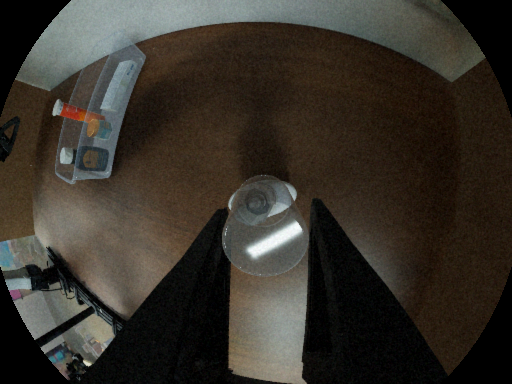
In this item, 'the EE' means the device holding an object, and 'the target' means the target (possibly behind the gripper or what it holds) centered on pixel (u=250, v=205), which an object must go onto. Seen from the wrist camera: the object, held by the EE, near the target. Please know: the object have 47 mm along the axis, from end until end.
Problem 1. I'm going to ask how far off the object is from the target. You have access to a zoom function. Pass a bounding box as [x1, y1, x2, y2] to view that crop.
[190, 140, 310, 260]
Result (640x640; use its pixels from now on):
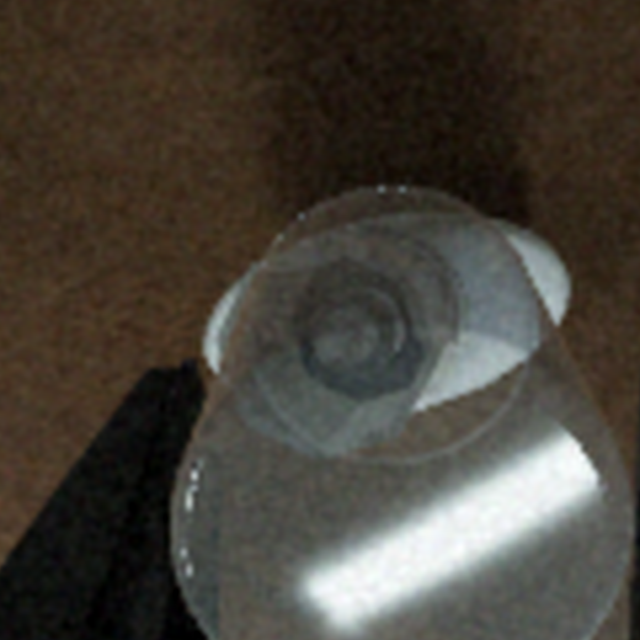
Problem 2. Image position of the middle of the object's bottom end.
x=391, y=331
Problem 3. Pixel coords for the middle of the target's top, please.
x=324, y=349
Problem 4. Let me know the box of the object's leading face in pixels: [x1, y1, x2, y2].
[243, 184, 538, 465]
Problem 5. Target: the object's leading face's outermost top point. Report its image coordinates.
x=392, y=184
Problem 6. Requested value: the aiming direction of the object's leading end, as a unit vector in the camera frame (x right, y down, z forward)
[0.02, -0.25, 0.97]
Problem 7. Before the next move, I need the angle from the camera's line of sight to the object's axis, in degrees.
18
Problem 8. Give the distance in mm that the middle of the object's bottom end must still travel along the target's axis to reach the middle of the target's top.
Hard to tell when looking along the axis: roughly 0 to 12 mm. A look from the side would help.
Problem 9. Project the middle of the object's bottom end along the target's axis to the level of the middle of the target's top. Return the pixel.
x=398, y=326
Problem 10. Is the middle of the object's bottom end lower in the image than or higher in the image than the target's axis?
higher
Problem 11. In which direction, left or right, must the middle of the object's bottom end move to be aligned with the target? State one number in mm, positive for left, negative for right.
8.5
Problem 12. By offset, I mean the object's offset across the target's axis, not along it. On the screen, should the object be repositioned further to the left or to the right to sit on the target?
It should be repositioned further to the left.
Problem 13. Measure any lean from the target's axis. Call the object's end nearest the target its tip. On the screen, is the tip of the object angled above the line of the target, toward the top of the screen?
Yes
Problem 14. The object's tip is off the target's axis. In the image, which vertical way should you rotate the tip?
Down
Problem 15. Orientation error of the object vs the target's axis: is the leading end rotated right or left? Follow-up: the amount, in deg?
7° left
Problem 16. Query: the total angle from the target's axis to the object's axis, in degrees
15
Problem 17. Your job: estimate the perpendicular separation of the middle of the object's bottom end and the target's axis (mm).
9.0
